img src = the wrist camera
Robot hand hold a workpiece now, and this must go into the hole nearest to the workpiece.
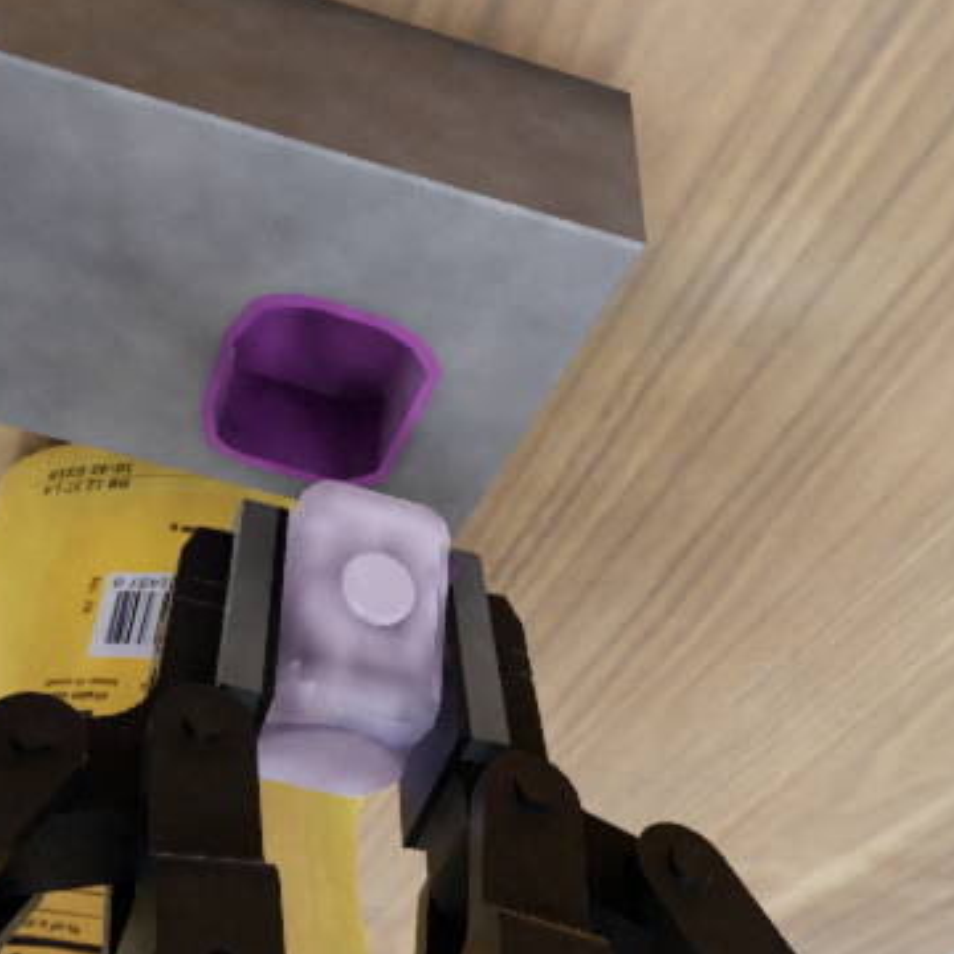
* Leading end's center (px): (352, 537)
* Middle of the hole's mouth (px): (314, 397)
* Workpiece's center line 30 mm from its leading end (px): (330, 734)
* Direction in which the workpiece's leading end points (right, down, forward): [0.10, -0.74, 0.66]
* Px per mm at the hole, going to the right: 6.2

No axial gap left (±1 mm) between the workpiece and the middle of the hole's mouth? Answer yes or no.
No
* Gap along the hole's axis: 24 mm
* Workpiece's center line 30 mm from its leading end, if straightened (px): (330, 727)
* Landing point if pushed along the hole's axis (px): (366, 412)

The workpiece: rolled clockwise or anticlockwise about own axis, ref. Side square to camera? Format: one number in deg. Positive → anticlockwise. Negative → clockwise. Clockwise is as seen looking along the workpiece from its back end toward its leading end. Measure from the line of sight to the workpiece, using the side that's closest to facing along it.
-14

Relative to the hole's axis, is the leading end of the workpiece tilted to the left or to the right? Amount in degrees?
0 degrees

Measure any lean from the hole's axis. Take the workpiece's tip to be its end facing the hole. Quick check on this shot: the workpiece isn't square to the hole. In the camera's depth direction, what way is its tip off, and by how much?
Toward the camera, 4°

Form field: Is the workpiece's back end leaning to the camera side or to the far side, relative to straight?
The back end leans 4° to the far side.

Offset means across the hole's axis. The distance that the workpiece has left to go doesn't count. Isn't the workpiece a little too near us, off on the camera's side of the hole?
No

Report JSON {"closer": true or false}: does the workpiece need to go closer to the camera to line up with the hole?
{"closer": true}
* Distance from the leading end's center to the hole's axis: 9 mm
